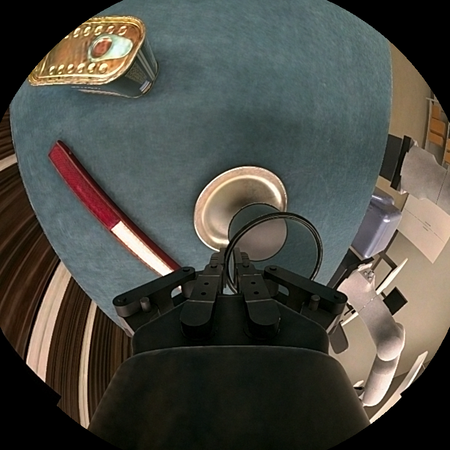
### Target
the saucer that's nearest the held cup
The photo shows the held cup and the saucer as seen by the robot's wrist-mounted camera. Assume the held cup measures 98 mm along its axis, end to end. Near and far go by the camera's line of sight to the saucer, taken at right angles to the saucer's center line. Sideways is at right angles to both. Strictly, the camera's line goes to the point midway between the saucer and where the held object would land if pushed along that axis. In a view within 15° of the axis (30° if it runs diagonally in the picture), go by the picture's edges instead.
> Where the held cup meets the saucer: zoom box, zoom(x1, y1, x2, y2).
zoom(160, 170, 340, 350)
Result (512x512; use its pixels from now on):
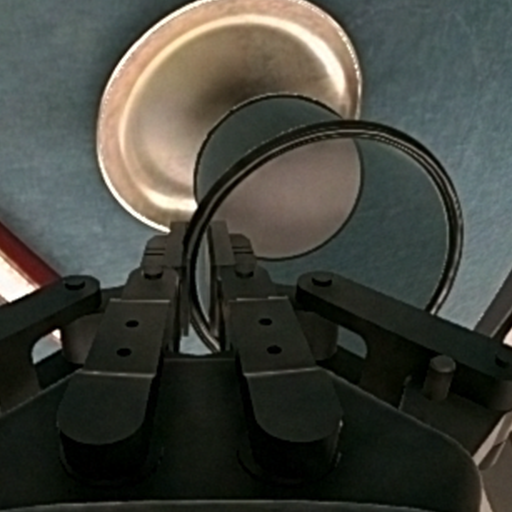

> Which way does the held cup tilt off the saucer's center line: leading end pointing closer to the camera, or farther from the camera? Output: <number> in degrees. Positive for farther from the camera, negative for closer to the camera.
25

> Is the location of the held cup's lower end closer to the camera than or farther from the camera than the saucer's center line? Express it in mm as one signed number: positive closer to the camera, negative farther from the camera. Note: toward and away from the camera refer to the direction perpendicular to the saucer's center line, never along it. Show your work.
Leading end at (280, 179), saucer at (240, 129)
Gap along the axis ≈ 22.3 mm
Pushed straight in, it lands at (263, 154)
Its miss has a component of 33.3 px farther from the camera
Scale that way ≈ 1.52 px/mm
Offset = 33.3 / 1.52 = 21.9 mm
Answer: -21.9

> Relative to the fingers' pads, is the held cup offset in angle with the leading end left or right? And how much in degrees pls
left, 1°

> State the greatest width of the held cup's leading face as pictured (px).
172 px

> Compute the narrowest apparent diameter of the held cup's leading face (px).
161 px

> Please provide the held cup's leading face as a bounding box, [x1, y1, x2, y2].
[193, 93, 361, 258]

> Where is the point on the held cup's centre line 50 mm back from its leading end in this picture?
(303, 217)

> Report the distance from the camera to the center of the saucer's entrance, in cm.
23.8 cm

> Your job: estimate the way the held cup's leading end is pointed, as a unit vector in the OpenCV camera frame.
[0.00, -0.25, 0.97]

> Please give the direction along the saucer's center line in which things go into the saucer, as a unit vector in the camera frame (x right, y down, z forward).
[-0.25, -0.56, 0.79]
